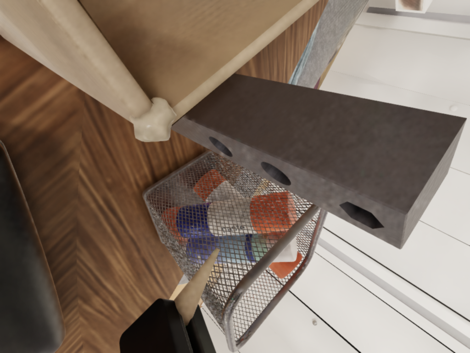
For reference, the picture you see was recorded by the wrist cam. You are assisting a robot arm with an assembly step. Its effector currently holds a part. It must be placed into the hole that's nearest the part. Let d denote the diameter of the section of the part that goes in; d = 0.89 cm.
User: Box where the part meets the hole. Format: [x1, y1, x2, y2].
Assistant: [120, 80, 370, 330]
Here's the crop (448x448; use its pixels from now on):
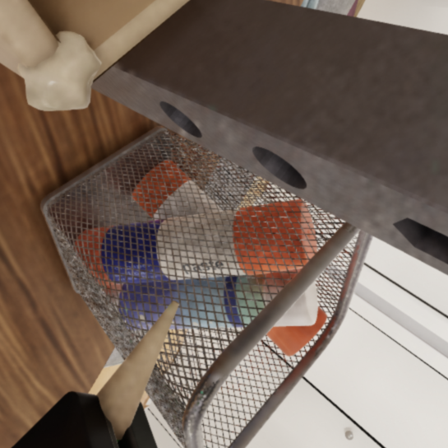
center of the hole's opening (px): (278, 168)
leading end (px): (176, 301)
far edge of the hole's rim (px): (273, 175)
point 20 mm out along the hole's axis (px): (219, 246)
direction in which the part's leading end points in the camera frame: [0.51, -0.85, 0.11]
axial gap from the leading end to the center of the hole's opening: 33 mm
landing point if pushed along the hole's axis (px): (280, 166)
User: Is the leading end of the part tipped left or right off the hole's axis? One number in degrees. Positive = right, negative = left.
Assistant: -7
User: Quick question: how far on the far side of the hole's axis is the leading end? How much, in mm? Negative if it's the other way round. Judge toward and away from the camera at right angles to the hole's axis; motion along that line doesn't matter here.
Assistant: -2
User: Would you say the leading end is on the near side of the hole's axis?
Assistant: yes
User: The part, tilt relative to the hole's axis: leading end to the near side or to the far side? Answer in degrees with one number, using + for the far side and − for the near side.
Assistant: -5
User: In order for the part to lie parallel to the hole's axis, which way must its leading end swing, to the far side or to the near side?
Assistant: far side
